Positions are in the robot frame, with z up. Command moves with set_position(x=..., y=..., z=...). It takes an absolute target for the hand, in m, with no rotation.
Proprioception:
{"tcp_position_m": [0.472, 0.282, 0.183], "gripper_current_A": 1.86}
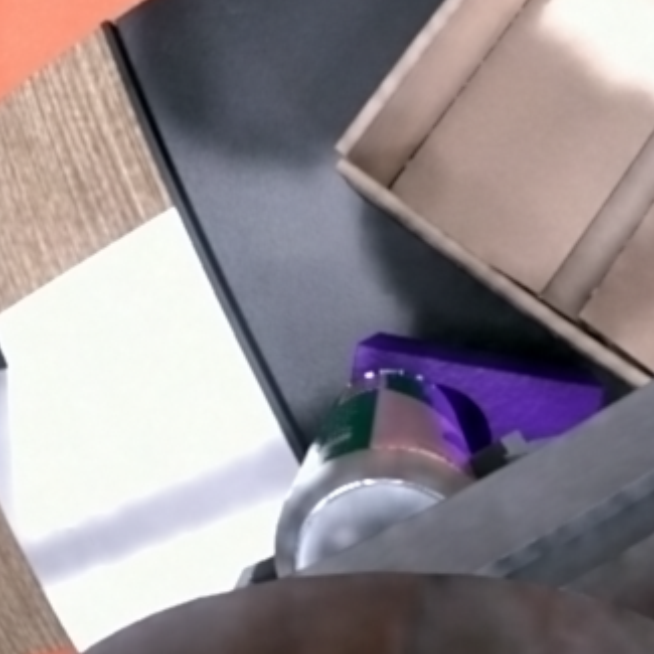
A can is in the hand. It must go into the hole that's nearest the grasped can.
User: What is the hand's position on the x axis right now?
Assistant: 0.472 m

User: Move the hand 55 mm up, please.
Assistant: set_position(x=0.472, y=0.282, z=0.238)
